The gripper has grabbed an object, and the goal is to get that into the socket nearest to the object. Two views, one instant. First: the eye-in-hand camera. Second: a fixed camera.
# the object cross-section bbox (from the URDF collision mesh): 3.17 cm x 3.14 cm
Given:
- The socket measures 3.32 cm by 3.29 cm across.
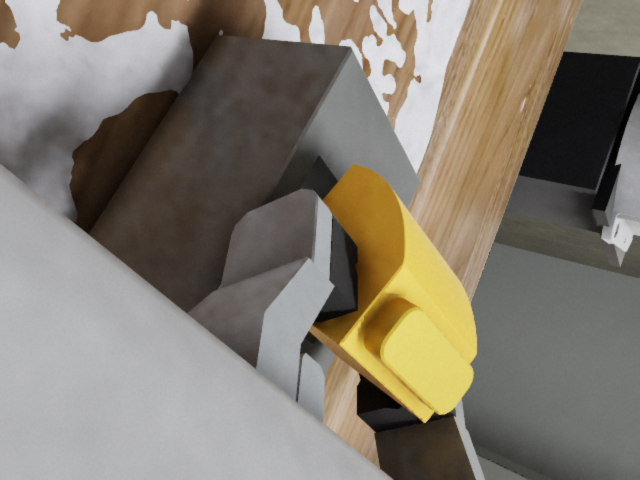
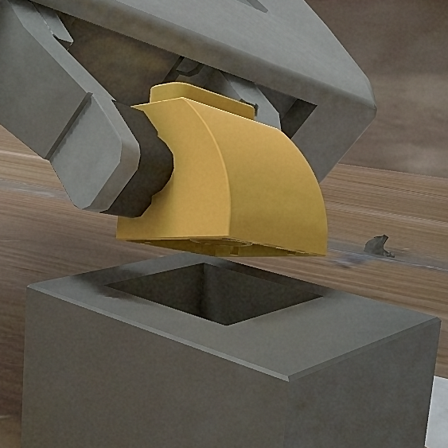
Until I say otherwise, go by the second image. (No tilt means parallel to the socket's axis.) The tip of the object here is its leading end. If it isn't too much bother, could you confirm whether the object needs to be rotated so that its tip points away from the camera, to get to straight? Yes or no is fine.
Yes

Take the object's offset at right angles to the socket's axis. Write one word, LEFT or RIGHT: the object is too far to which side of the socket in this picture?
RIGHT

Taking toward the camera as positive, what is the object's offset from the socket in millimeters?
-1.6 mm

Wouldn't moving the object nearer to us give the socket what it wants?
Yes
